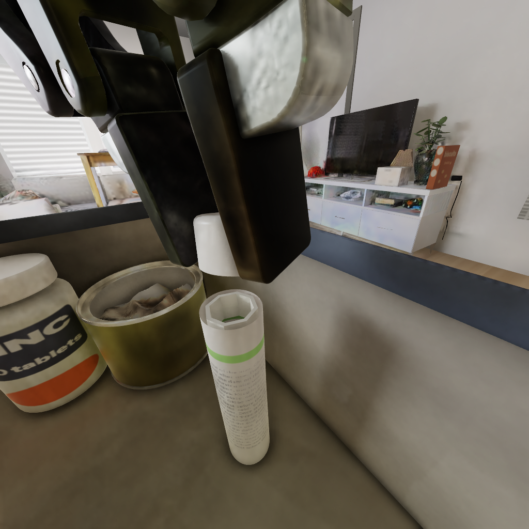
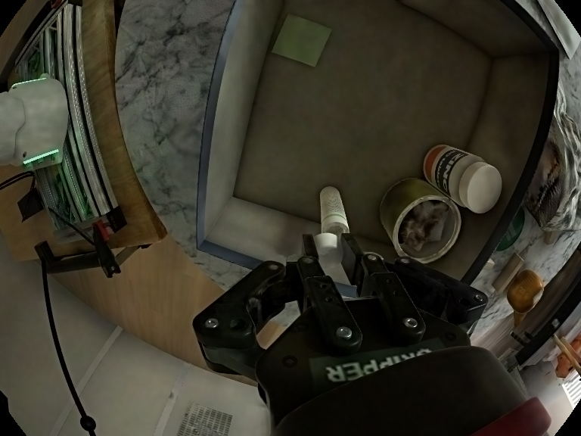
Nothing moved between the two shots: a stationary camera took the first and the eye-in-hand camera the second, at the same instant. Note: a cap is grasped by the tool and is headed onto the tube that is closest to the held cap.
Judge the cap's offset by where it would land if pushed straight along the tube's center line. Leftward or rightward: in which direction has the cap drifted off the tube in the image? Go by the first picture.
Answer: Rightward
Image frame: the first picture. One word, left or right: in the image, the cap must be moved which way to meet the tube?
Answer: left
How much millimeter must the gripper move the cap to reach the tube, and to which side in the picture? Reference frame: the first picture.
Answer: 5 mm to the left
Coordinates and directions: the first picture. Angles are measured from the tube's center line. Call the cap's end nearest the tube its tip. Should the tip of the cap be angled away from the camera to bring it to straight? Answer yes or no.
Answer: yes
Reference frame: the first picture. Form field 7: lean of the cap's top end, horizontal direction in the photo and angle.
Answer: Right, 2°
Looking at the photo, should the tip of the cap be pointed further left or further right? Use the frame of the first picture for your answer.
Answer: It should be pointed further right.
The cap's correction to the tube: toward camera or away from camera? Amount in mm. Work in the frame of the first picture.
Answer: Away from camera, 9 mm.
